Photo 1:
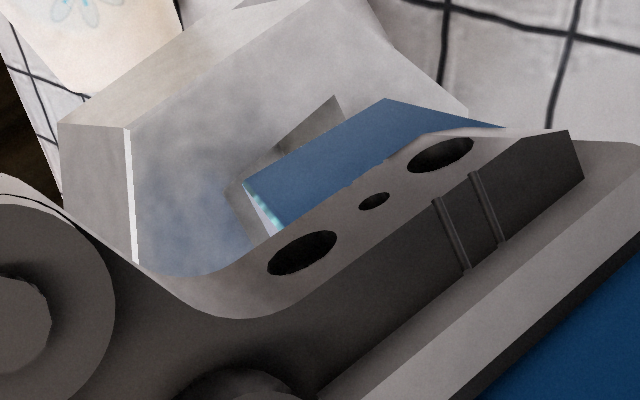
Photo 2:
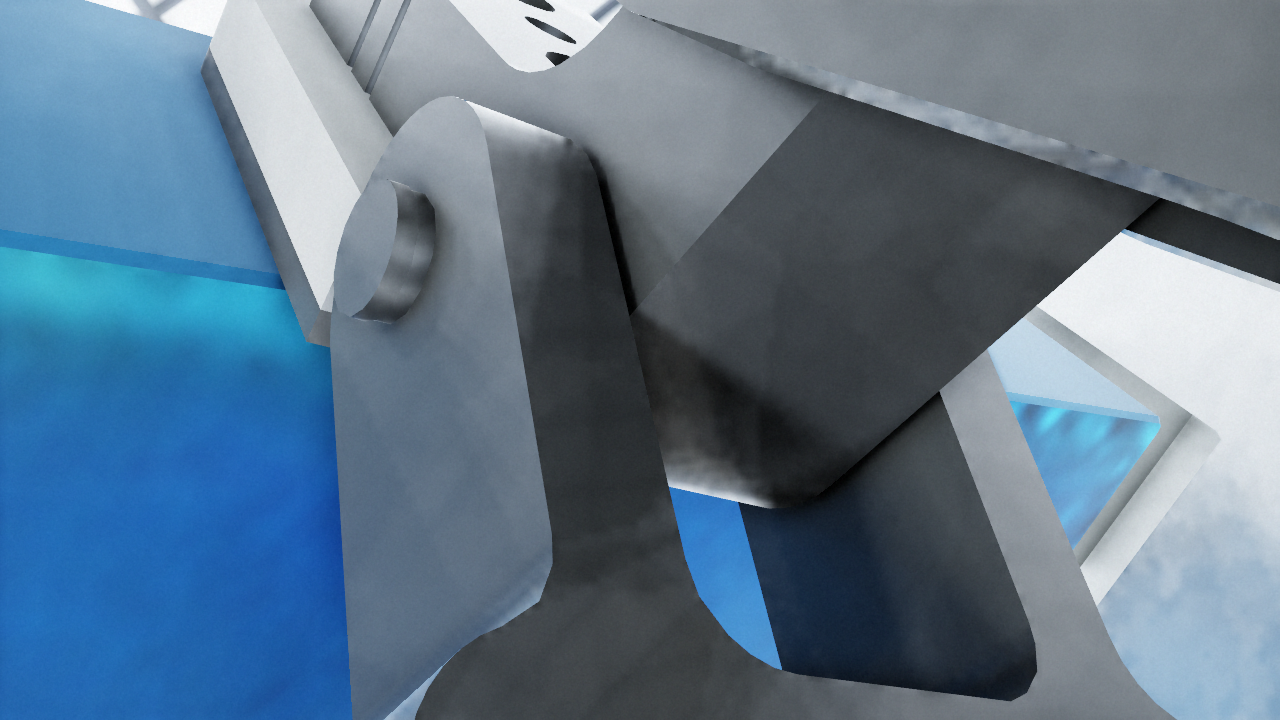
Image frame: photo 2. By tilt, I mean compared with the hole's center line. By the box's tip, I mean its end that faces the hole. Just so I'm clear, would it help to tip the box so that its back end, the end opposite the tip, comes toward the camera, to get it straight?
No
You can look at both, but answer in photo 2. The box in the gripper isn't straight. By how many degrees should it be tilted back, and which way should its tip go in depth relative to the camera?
19.0°, tip toward the camera
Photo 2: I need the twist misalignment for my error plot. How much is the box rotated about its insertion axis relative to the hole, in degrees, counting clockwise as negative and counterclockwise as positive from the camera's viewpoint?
-3.1°
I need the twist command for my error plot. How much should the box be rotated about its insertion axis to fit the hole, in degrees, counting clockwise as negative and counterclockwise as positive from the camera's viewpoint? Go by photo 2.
3.1°
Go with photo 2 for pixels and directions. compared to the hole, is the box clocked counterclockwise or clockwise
clockwise
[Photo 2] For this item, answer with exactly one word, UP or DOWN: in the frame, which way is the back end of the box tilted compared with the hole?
DOWN
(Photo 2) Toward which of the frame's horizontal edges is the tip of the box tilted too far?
Toward the top edge
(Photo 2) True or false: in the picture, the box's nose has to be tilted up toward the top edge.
False
